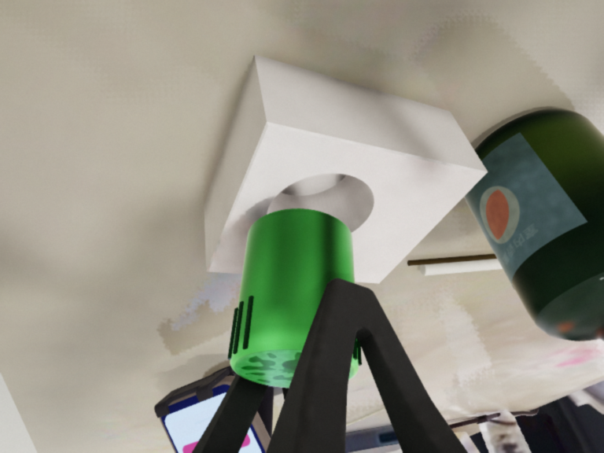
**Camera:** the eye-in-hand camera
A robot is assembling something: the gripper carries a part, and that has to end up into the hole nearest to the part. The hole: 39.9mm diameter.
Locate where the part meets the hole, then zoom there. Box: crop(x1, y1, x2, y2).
crop(100, 70, 460, 430)
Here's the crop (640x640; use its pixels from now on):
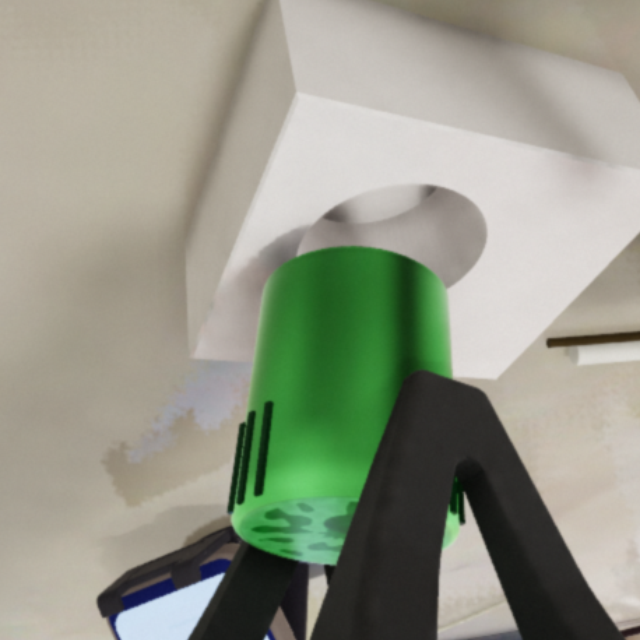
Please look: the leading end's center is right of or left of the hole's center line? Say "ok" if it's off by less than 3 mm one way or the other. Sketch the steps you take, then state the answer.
Leading end at (355, 303), hole at (392, 253)
Gap along the axis ≈ 10.7 mm
Pushed straight in, it lands at (347, 261)
Its miss has a component of 46.2 px left
Scale that way ≈ 4.86 px/mm
Offset = 46.2 / 4.86 = 9.5 mm
Final answer: Left
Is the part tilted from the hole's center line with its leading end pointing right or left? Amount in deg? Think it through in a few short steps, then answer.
Leading end at (355, 303)
30 mm back along its center line: (349, 446)
If it were straight, that would be at (384, 442)
The difference has a component of 34.9 px left
At about 5.8 px/mm, that's 34.9 / 5.8 = 6.0 mm
Its rear end leans asin(6.0 / 30) = 12° that way, so its leading end points right
Final answer: 12° right
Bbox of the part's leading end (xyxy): [262, 244, 448, 351]
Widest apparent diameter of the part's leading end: 186 px
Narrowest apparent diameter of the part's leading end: 107 px
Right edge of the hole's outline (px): (487, 231)
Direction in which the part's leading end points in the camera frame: [0.03, -0.80, 0.60]
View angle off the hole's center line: 52°
